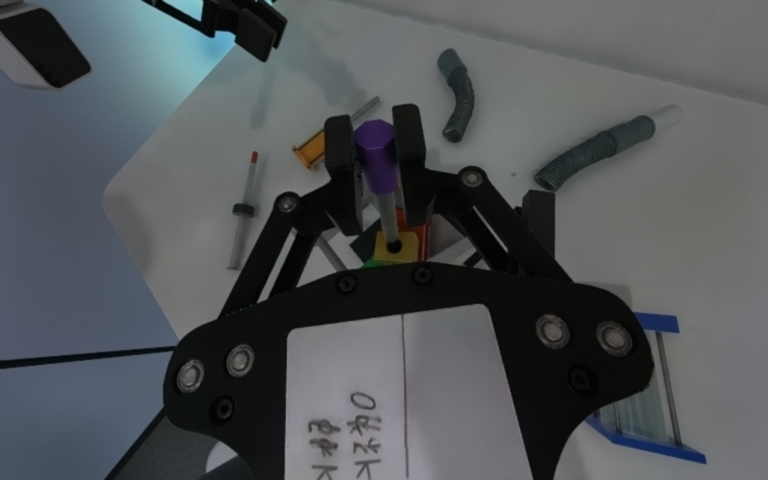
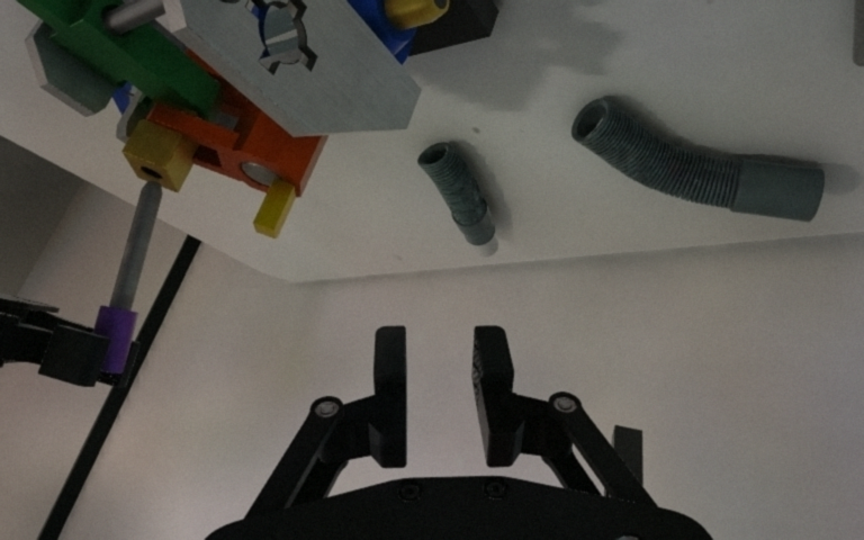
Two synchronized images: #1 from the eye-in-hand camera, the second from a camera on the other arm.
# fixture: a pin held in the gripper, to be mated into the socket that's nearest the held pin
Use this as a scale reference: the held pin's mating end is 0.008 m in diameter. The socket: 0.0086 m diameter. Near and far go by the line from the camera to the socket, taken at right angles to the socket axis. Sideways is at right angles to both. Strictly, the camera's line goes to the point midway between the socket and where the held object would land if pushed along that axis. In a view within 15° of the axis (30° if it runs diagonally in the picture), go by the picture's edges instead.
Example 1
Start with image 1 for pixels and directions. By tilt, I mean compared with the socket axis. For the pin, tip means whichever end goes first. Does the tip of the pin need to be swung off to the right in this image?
Yes.
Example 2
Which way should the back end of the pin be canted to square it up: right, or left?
It should be canted left.
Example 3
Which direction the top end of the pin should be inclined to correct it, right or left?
It should be inclined to the left.
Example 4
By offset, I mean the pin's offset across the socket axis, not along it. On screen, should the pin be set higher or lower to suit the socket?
lower
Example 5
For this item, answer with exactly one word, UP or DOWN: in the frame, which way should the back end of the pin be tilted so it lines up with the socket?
DOWN
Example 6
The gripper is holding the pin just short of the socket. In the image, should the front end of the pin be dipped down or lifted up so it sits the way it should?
up
